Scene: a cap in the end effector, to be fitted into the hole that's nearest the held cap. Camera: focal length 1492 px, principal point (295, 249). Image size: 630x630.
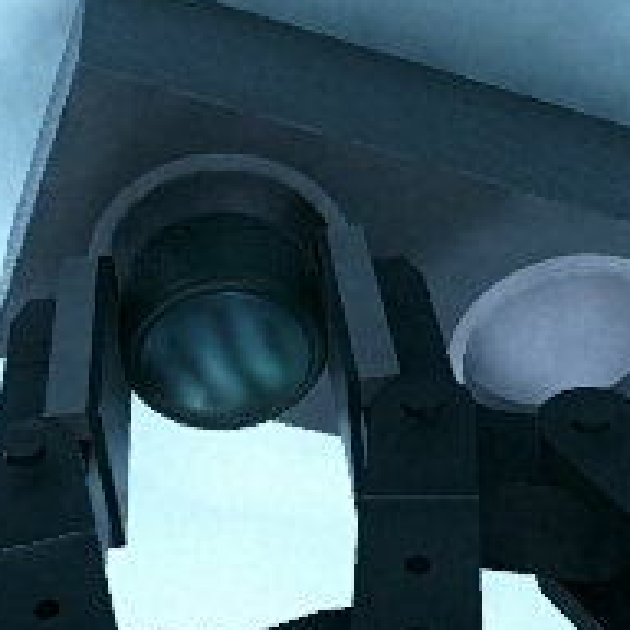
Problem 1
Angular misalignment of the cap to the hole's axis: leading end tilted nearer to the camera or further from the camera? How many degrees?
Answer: nearer, 3 deg
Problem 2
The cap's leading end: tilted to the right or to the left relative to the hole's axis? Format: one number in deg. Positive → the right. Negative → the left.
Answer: -1
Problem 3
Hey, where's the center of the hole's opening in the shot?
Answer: (222, 268)
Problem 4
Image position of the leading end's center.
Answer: (220, 289)
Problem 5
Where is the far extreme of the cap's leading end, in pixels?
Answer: (223, 364)
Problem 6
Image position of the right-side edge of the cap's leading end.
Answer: (318, 284)
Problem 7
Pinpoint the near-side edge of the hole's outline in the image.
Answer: (218, 169)
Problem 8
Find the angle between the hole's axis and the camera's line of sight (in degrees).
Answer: 34 deg
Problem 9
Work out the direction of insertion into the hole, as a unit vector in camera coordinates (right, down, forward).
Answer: [-0.06, -0.55, 0.83]
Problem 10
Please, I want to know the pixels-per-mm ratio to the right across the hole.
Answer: 6.7
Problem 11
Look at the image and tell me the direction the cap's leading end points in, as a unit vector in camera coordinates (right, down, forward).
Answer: [-0.09, -0.59, 0.80]
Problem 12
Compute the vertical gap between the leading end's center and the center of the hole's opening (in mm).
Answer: 5.4 mm
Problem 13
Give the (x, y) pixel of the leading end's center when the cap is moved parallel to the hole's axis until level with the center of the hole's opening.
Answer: (219, 269)
